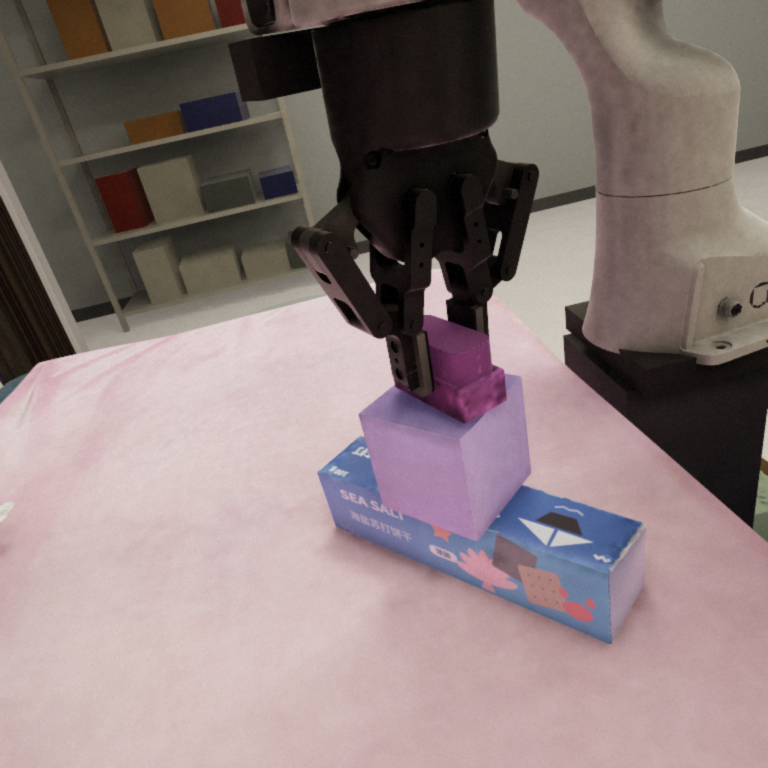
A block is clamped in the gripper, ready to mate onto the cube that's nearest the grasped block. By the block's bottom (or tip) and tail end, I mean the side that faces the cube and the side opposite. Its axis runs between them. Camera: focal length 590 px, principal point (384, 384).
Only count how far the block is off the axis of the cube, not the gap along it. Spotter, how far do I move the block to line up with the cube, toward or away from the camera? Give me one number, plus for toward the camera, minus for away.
-5 mm
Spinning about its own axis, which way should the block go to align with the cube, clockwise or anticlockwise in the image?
It should go anticlockwise.
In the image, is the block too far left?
No
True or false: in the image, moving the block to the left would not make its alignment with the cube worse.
True
